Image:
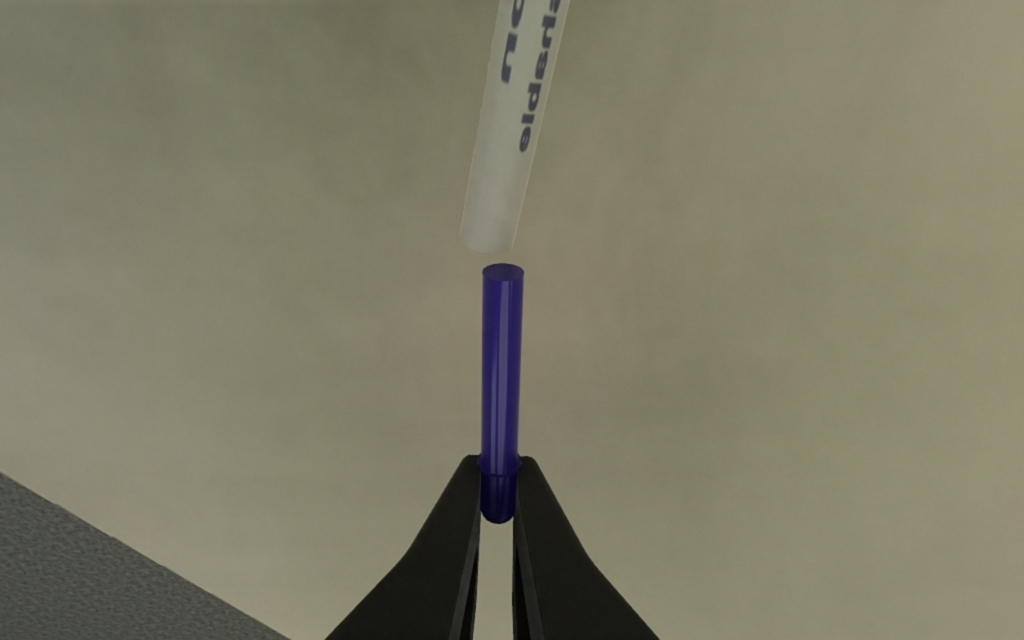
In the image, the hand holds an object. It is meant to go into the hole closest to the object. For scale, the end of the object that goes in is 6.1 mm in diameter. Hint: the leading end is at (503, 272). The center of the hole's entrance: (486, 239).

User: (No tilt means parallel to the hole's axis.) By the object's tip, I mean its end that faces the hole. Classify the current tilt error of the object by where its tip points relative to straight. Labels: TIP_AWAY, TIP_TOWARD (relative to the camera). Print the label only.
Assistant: TIP_AWAY
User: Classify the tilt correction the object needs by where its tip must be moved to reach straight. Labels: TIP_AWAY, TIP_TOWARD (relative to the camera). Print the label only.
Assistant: TIP_TOWARD
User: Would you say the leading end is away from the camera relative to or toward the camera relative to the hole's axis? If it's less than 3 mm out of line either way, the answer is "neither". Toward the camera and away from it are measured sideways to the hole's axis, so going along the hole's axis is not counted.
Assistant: Toward
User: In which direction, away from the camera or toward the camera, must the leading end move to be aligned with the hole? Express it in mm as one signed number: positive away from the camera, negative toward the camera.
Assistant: 6.2
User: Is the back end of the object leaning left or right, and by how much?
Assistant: Right, 10°
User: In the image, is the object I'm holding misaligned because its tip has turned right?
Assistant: No
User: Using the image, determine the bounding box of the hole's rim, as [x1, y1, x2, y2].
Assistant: [464, 228, 508, 251]
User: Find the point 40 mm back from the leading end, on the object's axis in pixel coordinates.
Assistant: (498, 475)
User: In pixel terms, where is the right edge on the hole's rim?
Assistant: (508, 244)
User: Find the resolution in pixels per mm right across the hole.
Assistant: 6.7
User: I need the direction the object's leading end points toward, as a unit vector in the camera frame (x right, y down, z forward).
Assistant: [0.03, -0.86, -0.50]
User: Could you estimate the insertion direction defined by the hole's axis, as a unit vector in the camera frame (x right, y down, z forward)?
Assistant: [0.20, -0.80, -0.57]
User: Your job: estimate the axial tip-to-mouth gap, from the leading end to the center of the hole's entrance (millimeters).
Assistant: 1.2 mm
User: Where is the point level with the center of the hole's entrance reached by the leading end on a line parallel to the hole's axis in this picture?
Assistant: (504, 264)
